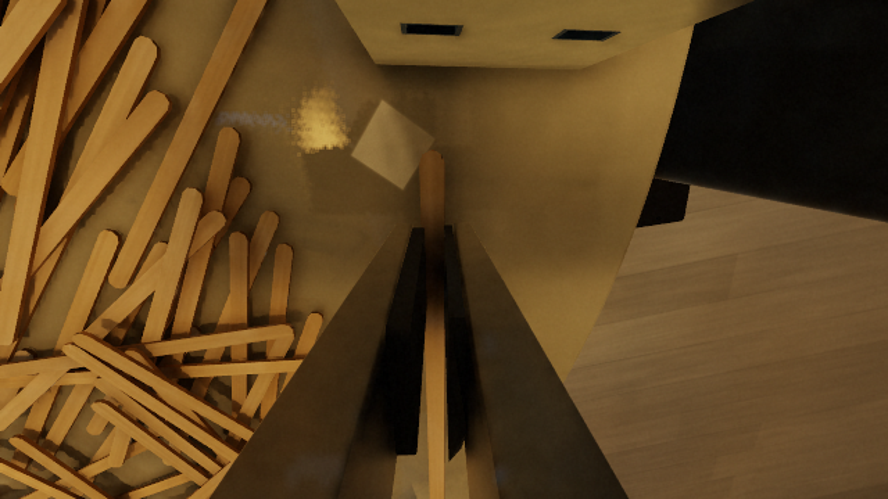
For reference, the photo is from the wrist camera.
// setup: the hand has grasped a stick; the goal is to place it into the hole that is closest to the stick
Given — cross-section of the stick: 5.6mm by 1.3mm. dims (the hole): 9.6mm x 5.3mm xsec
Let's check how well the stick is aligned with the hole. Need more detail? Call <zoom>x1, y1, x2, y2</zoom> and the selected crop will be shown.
<zoom>280, 0, 670, 390</zoom>
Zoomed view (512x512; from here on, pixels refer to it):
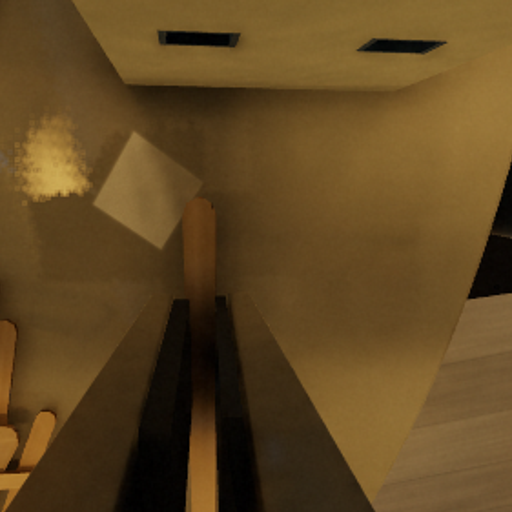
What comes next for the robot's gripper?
Twist the stick 15 degrees clockwise, as seen from its back end. Then slide it straight in.
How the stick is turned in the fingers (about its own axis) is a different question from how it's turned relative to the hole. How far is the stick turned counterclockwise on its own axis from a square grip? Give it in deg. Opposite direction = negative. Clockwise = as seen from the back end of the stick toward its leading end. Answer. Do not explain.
12
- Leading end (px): [198, 196]
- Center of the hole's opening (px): [198, 39]
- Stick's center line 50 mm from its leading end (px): [202, 440]
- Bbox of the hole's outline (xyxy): [164, 31, 233, 45]
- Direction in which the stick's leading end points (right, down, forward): [0.00, -0.93, -0.38]
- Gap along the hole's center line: 22 mm
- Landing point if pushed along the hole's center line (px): [198, 40]
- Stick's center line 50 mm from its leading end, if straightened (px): [200, 441]
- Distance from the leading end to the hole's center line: 0 mm
